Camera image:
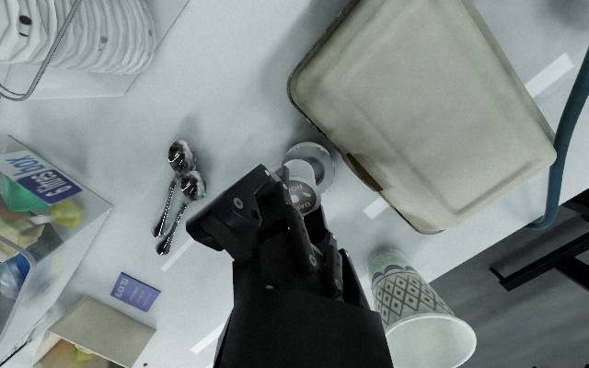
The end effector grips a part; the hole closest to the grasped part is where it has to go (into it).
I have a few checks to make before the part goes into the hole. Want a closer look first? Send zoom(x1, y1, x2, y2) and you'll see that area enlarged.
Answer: zoom(260, 130, 370, 240)
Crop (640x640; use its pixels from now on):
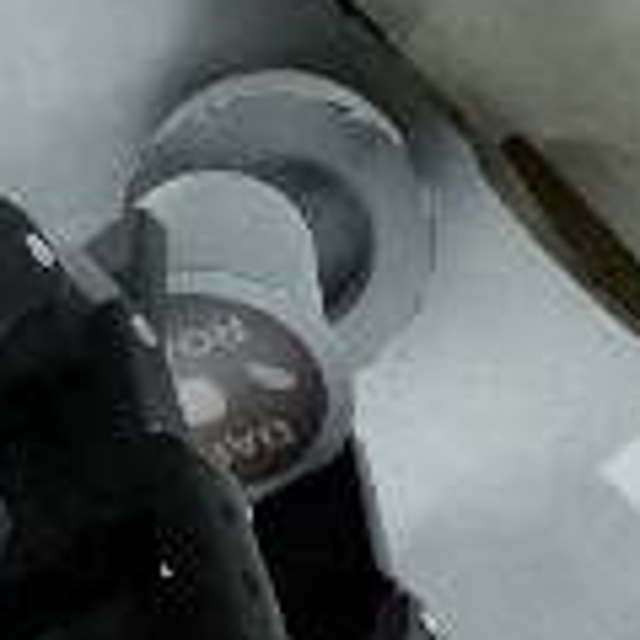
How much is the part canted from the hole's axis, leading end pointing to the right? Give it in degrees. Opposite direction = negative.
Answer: 1
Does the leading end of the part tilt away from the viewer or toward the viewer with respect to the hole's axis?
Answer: Toward
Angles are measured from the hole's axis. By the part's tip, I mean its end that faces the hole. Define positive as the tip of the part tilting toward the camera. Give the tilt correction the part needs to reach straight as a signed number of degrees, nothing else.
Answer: -14
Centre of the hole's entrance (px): (274, 250)
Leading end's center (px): (217, 253)
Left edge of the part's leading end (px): (122, 246)
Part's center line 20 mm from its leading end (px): (209, 313)
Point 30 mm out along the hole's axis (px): (274, 303)
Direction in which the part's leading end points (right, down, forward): [0.09, -0.58, 0.81]
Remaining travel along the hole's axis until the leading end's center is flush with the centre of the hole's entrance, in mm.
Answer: Unclear from this far: probably 1 to 26 mm. A closer look would help.
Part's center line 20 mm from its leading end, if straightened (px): (212, 288)
